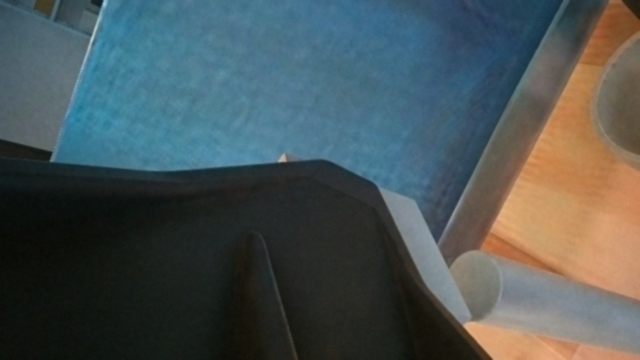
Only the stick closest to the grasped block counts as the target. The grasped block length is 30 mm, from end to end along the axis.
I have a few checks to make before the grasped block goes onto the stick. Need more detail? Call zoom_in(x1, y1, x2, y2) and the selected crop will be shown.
zoom_in(280, 100, 540, 360)
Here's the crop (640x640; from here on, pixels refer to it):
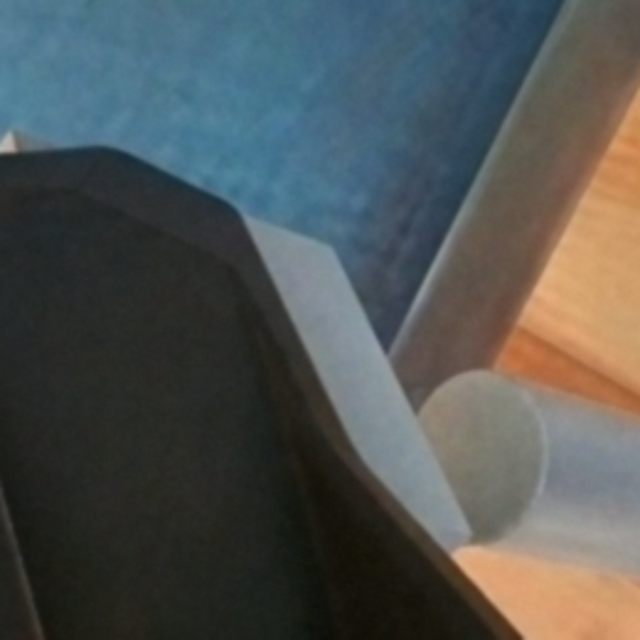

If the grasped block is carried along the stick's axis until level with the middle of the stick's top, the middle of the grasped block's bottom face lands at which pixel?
(437, 520)

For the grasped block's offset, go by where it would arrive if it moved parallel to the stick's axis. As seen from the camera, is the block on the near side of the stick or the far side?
far

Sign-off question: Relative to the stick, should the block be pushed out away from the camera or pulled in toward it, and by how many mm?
In toward the camera, 2 mm

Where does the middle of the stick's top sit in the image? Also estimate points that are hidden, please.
(471, 455)

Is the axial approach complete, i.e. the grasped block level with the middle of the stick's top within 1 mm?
no

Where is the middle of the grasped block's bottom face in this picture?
(280, 486)

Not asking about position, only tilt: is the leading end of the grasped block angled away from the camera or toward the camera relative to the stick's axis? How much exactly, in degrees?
toward, 1°

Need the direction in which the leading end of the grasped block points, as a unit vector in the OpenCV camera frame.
[0.83, 0.29, 0.47]

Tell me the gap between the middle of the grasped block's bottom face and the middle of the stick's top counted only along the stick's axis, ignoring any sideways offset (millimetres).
18 mm

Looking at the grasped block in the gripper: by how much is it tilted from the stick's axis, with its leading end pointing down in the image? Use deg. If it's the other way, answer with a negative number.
1

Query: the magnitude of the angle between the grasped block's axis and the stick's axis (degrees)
2°
